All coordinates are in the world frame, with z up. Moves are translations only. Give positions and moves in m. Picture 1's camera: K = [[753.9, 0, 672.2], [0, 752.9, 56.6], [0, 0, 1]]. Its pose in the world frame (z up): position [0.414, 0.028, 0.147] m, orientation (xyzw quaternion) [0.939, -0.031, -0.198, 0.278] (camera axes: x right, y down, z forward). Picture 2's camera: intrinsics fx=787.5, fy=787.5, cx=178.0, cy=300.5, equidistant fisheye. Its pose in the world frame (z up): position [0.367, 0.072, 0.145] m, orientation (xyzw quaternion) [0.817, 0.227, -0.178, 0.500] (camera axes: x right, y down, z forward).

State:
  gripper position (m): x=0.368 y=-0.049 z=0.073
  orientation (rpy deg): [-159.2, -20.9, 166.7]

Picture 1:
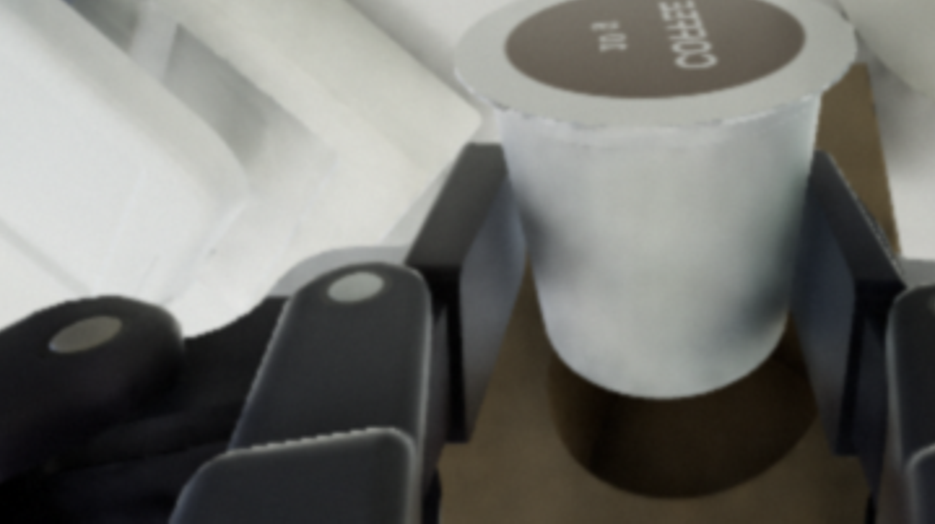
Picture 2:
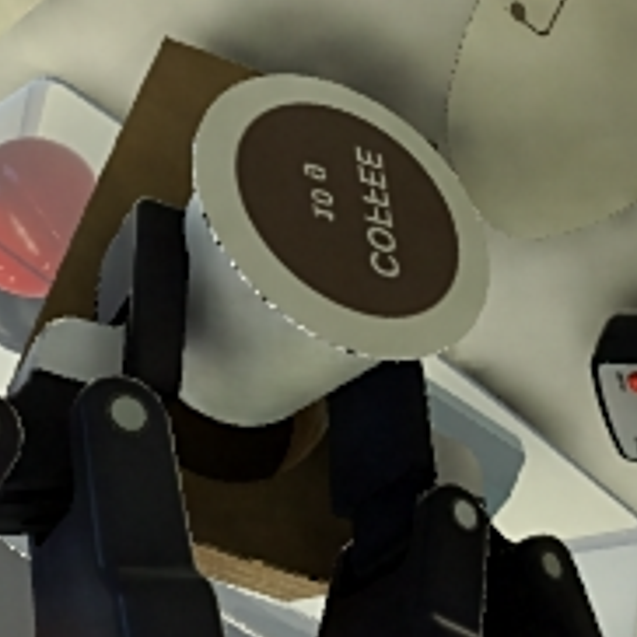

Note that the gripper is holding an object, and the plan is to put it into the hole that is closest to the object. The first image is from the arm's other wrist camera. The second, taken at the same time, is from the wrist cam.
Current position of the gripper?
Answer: x=0.368 y=-0.049 z=0.073
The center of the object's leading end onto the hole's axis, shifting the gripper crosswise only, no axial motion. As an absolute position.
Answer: x=0.372 y=-0.049 z=0.077
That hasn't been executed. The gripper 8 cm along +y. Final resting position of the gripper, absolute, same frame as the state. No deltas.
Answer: x=0.368 y=0.031 z=0.073
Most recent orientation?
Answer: [-159.2, -20.9, 166.7]
